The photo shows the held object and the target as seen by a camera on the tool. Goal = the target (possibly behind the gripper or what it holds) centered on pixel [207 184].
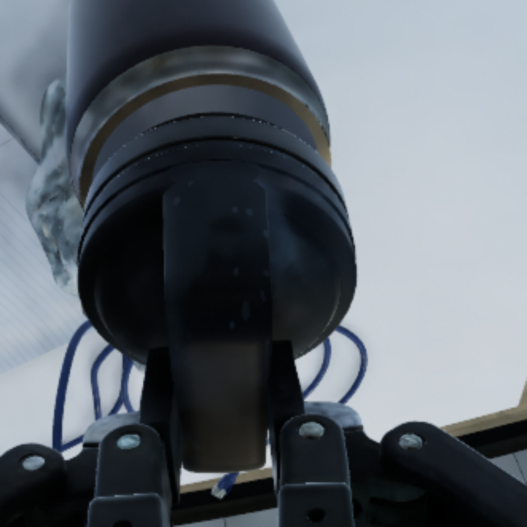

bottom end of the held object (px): (214, 209)
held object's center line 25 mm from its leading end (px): (216, 266)
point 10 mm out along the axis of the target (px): (212, 205)
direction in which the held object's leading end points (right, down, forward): [-0.05, -0.70, 0.72]
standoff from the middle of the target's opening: 6.0 mm
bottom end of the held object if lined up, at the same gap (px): (210, 196)
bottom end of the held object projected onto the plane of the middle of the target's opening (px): (211, 197)

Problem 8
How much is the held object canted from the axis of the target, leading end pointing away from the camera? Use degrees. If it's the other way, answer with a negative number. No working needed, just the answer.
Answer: +2

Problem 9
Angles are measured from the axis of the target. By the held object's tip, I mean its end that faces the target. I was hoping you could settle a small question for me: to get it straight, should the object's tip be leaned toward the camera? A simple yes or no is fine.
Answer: Yes

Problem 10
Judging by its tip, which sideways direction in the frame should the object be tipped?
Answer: Left

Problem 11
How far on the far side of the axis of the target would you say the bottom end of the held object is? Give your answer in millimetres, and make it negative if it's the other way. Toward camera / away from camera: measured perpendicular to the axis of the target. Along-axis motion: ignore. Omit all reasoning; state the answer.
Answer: +5.3

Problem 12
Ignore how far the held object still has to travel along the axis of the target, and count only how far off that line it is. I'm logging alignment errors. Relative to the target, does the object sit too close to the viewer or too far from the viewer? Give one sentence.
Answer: It sits too far from the viewer.
